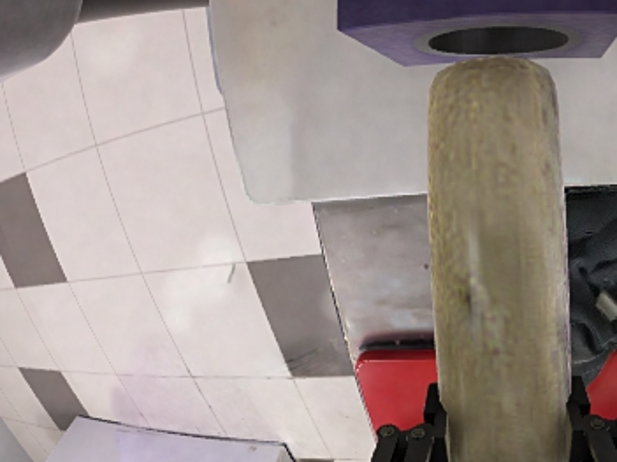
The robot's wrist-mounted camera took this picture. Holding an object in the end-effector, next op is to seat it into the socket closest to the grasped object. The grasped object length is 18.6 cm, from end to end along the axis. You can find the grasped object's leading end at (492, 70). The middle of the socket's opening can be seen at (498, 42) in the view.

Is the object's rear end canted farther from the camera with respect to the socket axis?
no
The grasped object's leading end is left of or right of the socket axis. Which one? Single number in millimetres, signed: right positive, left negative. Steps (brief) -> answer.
Leading end at (492, 70), socket at (498, 42)
Gap along the axis ≈ 10.4 mm
Pushed straight in, it lands at (491, 42)
Its miss has a component of 7.1 px left
Scale that way ≈ 2.82 px/mm
Offset = 7.1 / 2.82 = 2.5 mm
So: -2.5
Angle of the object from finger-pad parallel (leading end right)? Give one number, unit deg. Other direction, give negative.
0
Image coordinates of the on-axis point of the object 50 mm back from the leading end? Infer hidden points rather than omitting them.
(497, 209)
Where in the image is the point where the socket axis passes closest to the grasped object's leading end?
(499, 70)
